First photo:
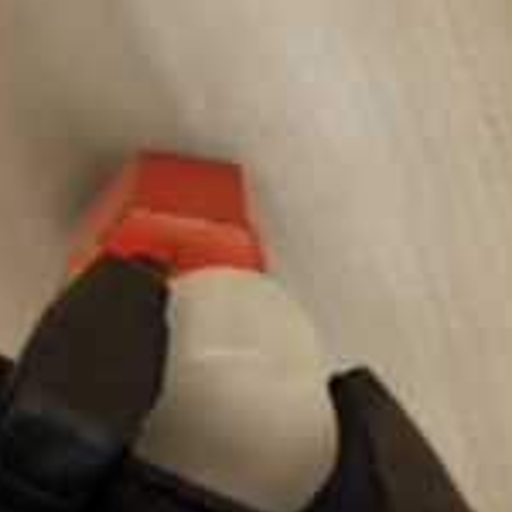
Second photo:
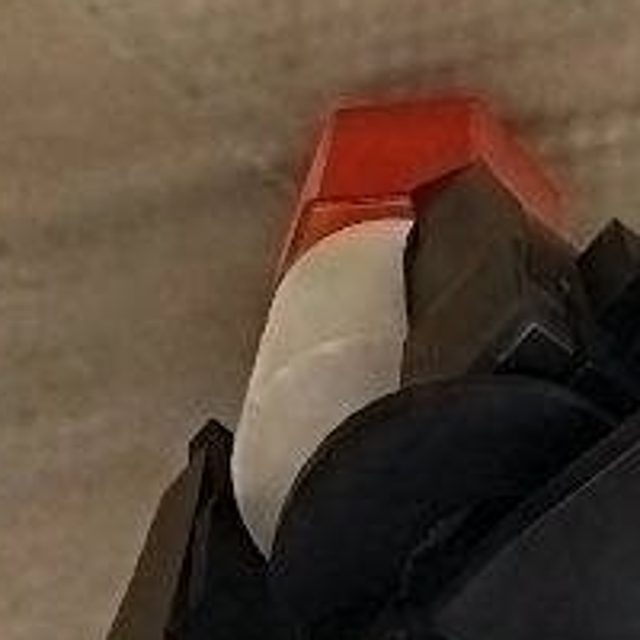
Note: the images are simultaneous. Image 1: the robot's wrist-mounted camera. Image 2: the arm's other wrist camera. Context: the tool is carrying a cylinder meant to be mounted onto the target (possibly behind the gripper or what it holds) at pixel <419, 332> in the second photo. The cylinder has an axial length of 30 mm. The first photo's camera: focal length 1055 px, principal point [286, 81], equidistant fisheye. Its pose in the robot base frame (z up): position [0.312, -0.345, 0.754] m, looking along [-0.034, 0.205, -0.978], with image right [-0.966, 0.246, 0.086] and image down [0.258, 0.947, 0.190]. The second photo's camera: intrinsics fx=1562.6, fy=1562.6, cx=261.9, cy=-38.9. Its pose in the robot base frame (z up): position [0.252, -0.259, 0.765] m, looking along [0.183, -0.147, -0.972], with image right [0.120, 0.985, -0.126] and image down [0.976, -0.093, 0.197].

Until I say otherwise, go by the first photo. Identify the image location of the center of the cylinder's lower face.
[221, 351]

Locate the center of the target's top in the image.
[170, 314]

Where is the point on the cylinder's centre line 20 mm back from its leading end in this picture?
[226, 412]

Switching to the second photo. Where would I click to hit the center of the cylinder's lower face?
[398, 342]

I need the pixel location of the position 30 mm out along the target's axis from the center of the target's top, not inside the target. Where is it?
[411, 452]

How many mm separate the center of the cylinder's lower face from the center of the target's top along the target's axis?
21.9 mm

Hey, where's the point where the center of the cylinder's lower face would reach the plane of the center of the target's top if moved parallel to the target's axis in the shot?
[405, 266]

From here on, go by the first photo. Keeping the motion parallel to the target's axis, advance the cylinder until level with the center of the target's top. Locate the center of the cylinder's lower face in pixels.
[218, 298]

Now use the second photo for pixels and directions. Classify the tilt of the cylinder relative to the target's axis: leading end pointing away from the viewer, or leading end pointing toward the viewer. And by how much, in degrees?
0°

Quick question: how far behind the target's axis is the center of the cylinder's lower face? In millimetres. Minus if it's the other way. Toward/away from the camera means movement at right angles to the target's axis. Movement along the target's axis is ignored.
-8.7

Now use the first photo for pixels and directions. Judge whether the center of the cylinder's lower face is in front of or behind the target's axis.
In front

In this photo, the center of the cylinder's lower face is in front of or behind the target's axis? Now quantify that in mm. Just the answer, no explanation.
3.1 mm in front

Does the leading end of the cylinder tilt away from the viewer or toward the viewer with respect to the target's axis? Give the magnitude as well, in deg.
0°
